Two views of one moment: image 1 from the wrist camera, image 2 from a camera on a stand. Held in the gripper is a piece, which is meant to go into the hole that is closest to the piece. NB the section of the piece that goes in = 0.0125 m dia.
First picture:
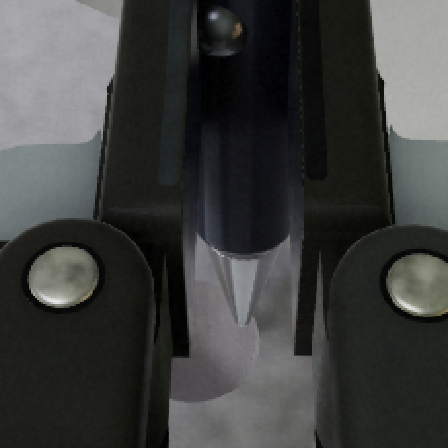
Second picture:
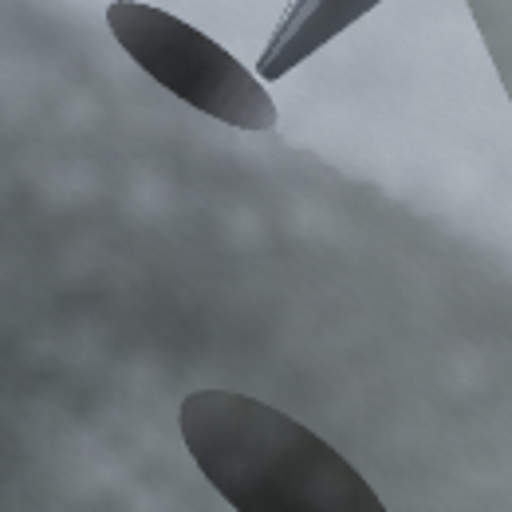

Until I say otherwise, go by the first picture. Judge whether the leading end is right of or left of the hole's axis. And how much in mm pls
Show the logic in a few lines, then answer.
Leading end at [242, 322], hole at [191, 339]
Gap along the axis ≈ 4.2 mm
Pushed straight in, it lands at [242, 337]
Its miss has a component of 51.0 px right
Scale that way ≈ 7.48 px/mm
Offset = 51.0 / 7.48 = 6.8 mm
=> Right, 6.8 mm

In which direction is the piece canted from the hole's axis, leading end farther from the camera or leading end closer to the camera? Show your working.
Leading end at [242, 322]
50 mm back along its center line: [244, 19]
If it were straight, that would be at [244, 65]
The difference has a component of 48.8 px farther from the camera
At about 7.4 px/mm, that's 48.8 / 7.4 = 6.6 mm
Its tail end leans asin(6.6 / 50) = 8° that way, so its leading end points closer to the camera
=> Closer
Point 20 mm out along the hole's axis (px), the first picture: [186, 259]
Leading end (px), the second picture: [262, 76]
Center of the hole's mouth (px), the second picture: [192, 65]
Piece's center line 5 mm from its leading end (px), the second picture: [299, 33]
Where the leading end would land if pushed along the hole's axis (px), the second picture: [235, 113]
